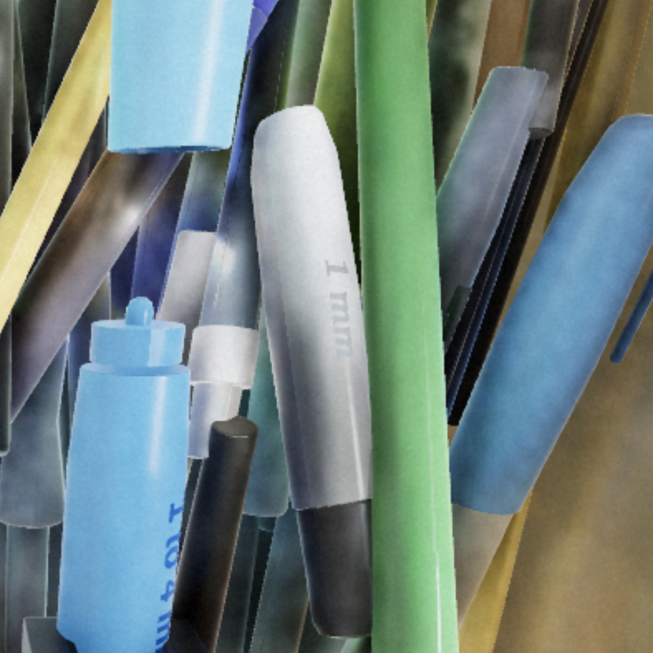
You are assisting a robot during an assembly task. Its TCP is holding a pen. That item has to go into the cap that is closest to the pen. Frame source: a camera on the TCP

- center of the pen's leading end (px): (140, 296)
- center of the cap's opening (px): (168, 149)
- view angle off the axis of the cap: 87 degrees
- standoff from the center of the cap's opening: 19 mm
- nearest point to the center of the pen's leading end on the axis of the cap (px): (156, 296)
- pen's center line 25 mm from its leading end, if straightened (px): (127, 471)
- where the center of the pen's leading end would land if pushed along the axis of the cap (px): (152, 149)
